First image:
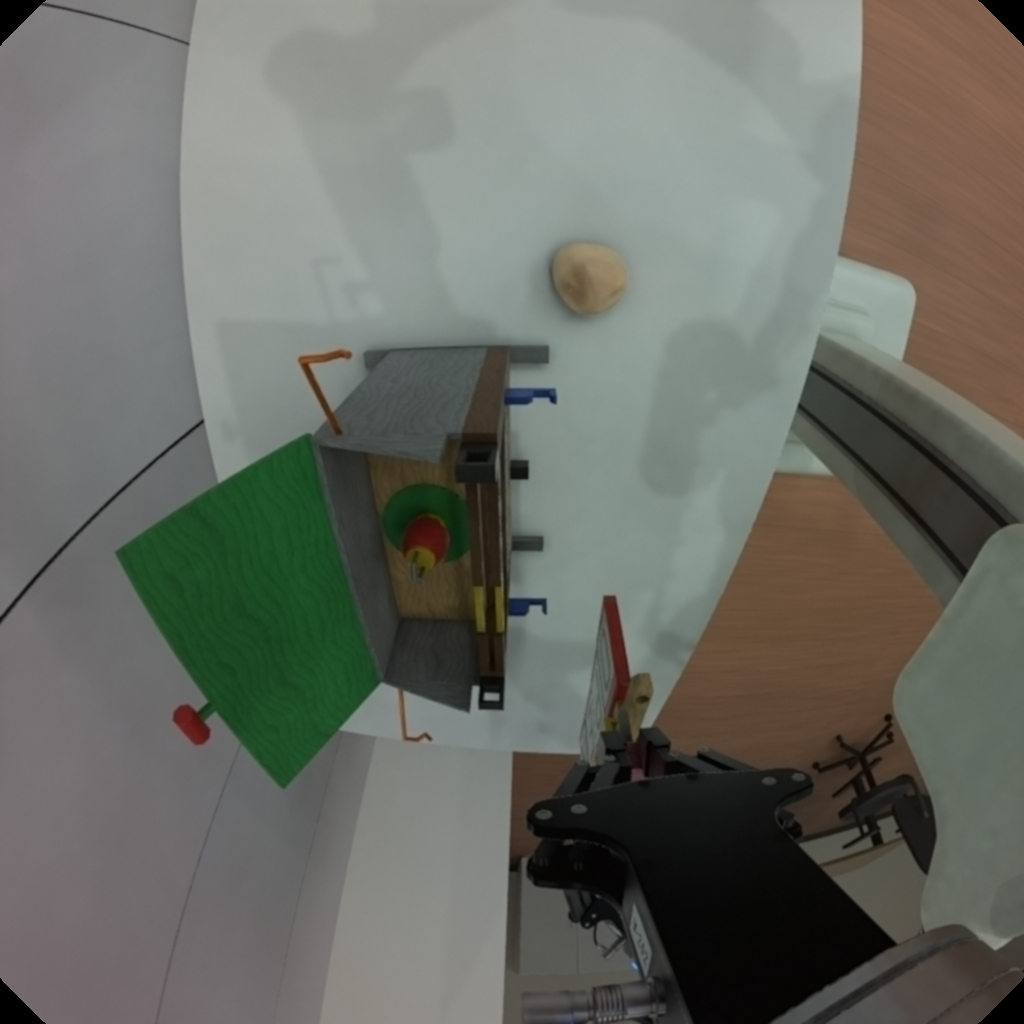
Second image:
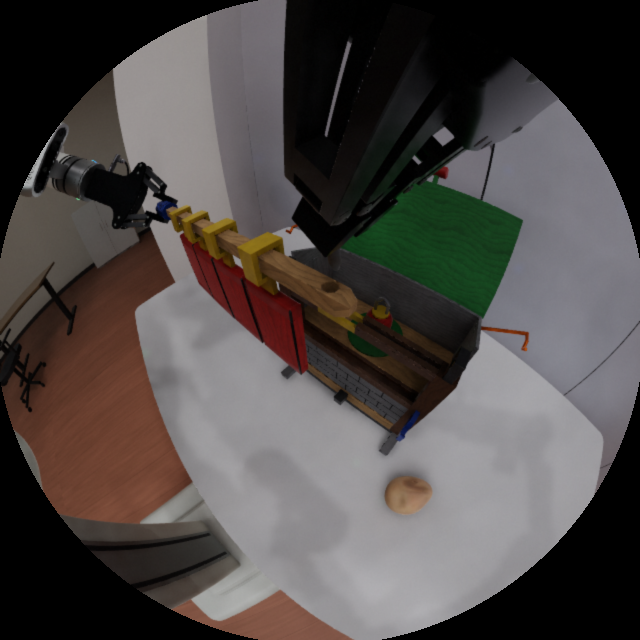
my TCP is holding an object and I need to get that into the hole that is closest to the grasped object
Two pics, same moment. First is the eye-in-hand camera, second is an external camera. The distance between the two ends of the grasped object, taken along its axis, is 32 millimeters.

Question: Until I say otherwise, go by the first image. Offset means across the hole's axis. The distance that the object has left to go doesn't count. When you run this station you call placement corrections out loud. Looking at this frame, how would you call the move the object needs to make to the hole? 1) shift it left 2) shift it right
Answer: 2
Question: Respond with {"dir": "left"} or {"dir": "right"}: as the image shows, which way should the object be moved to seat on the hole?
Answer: {"dir": "right"}
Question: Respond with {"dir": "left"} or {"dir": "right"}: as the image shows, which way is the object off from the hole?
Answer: {"dir": "left"}
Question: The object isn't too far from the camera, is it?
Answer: Yes, it is.
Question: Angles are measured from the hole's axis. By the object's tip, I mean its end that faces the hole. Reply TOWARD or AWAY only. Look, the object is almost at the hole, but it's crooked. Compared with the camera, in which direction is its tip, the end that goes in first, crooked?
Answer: TOWARD
